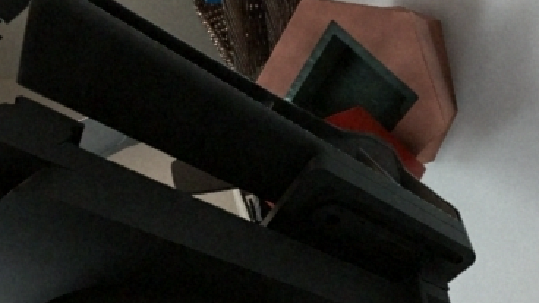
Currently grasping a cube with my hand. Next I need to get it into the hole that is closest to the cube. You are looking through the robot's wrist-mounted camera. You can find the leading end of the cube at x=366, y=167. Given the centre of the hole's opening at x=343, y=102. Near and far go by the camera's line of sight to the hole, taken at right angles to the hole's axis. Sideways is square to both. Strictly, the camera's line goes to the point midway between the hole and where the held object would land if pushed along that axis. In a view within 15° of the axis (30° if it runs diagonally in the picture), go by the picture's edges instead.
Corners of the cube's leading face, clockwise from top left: x=360, y=104, x=428, y=168, x=372, y=223, x=311, y=166
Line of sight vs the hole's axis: 24°
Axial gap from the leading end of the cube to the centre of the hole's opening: 1.3 mm
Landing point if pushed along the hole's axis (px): x=367, y=166
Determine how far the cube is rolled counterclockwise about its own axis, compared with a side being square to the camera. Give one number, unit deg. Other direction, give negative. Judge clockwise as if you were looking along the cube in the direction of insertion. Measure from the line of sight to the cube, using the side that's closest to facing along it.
6
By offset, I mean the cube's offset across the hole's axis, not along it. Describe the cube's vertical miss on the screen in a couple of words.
Too far down
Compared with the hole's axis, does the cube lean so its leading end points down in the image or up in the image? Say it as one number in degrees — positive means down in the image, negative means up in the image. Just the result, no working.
0
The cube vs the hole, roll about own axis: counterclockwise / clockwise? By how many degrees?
Clockwise, 1°
